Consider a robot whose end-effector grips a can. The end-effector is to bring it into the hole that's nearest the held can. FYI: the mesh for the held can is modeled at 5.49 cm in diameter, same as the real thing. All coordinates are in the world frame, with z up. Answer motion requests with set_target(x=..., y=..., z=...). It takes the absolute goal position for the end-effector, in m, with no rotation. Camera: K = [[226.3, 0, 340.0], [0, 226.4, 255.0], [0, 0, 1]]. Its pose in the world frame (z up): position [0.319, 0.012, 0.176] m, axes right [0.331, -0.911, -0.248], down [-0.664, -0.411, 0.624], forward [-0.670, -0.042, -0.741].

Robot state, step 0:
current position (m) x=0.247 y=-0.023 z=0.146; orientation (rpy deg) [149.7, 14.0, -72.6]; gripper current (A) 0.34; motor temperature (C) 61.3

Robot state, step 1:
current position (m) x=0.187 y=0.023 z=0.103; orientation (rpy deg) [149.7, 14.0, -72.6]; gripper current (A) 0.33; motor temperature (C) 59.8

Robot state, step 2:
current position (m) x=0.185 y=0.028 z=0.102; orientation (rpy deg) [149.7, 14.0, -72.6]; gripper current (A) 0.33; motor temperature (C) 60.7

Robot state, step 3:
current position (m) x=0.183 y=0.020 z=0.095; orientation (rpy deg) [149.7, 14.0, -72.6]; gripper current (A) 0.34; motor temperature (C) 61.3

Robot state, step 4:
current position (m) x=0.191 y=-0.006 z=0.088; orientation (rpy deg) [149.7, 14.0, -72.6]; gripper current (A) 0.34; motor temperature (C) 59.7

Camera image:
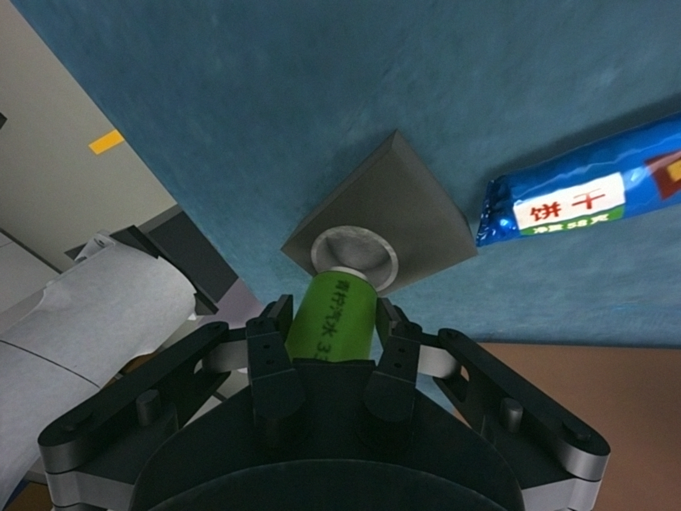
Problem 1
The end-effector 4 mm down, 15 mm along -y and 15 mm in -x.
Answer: set_target(x=0.176, y=-0.021, z=0.084)
